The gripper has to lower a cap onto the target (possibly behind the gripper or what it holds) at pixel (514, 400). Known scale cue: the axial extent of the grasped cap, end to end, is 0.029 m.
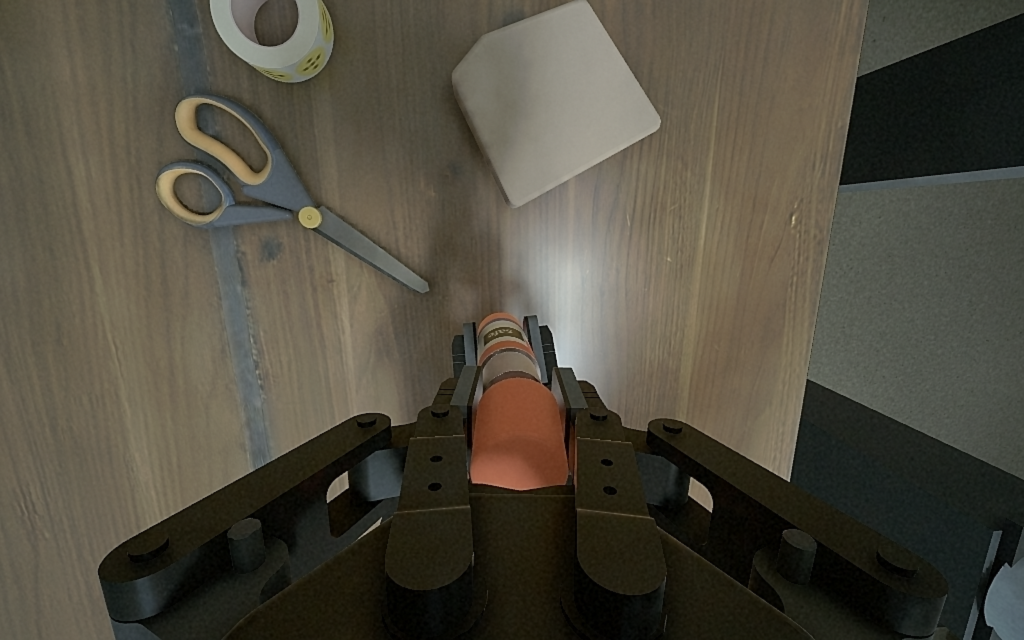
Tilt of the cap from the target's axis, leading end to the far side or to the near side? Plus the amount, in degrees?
Near side, 8°

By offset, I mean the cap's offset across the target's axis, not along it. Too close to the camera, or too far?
Too close.

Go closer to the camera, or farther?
Farther.

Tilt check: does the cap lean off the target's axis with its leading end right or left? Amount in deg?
Right, 6°

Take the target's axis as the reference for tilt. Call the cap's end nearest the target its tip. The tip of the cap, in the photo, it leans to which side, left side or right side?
right

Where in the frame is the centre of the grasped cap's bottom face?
(517, 413)

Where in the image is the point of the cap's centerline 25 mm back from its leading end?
(519, 465)

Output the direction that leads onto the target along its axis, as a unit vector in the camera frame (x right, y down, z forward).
[-0.08, -0.22, 0.97]

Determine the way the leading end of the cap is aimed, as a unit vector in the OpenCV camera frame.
[0.00, -0.37, 0.93]

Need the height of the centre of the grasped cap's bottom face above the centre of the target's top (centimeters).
1.72 cm

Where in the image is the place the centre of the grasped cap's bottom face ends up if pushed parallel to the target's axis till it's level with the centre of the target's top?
(513, 393)
